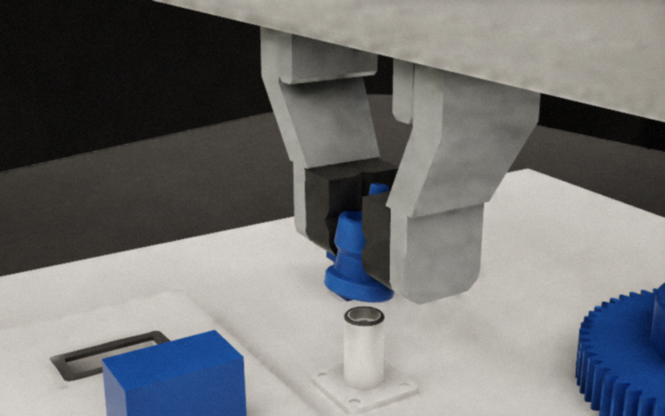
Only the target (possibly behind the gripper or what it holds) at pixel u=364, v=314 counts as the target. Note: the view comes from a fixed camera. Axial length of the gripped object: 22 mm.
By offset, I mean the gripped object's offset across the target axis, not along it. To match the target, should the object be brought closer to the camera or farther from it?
Farther
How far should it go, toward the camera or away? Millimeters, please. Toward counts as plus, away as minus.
-1.1 mm
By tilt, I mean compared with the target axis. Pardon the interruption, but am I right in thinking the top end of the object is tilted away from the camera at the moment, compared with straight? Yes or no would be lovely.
Yes
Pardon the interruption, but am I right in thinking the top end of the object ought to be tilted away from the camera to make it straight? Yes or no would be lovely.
No
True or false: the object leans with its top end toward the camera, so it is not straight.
False
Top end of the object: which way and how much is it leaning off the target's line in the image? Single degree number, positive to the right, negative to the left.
11°
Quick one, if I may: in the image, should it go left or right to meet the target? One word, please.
right
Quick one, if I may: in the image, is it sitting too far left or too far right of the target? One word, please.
left
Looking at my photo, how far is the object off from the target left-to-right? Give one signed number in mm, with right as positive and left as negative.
-1.3 mm
